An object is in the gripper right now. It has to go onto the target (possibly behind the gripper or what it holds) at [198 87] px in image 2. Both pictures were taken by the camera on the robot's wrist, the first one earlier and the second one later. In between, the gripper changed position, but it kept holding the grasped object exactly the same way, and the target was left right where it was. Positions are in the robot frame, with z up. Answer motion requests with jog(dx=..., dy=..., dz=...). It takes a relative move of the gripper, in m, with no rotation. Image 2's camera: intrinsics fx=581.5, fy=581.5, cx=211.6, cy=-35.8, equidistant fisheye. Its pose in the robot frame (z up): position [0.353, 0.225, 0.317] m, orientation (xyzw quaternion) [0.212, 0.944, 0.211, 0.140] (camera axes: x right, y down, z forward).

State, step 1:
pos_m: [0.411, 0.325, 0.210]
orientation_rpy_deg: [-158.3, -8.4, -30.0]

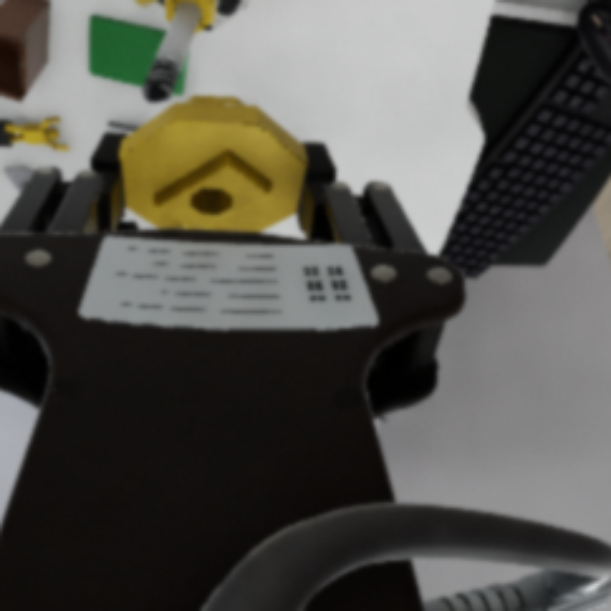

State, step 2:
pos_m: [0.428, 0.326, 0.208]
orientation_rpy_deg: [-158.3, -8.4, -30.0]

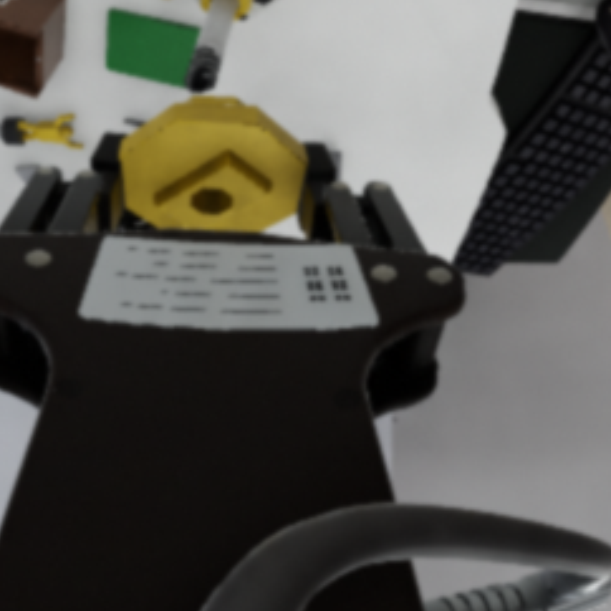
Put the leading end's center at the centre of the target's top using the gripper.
jog(dx=0.006, dy=-0.006, dz=-0.017)
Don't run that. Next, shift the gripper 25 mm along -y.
jog(dx=0.000, dy=-0.025, dz=0.000)
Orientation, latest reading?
[-158.3, -8.4, -30.0]
